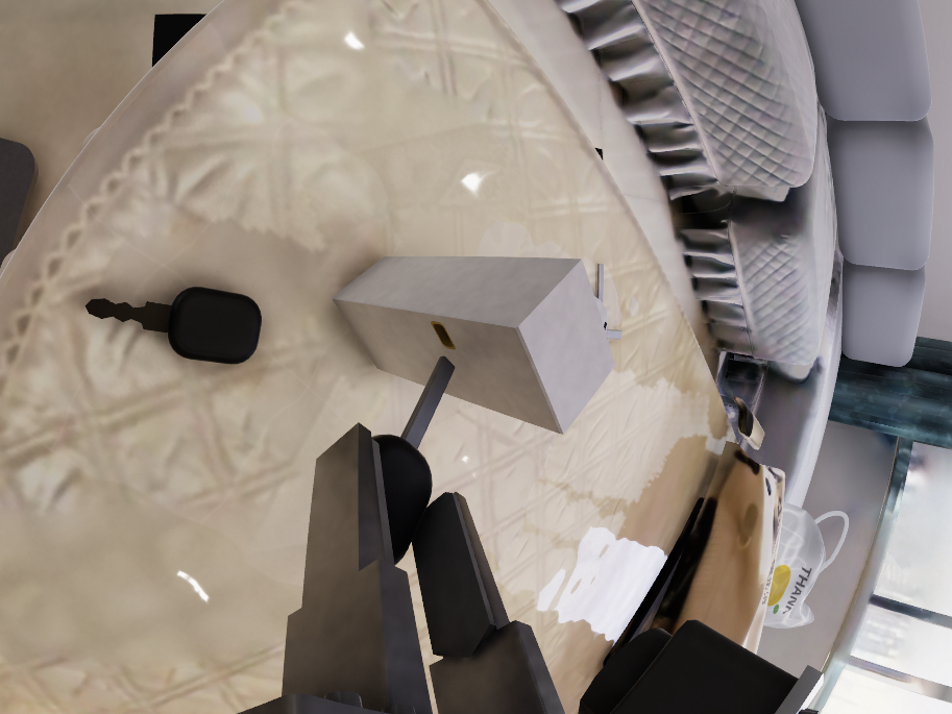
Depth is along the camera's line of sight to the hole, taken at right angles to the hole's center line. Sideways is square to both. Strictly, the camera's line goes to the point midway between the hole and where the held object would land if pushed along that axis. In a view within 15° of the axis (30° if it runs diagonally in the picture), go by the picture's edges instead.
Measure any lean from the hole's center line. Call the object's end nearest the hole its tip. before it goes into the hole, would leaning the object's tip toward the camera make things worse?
no
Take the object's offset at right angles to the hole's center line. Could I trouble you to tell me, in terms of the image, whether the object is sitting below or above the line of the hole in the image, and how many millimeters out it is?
Below, 6.7 mm
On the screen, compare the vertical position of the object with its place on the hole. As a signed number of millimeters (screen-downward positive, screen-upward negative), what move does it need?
-6.7 mm
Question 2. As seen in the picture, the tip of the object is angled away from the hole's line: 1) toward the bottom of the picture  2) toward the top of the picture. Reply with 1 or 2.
2
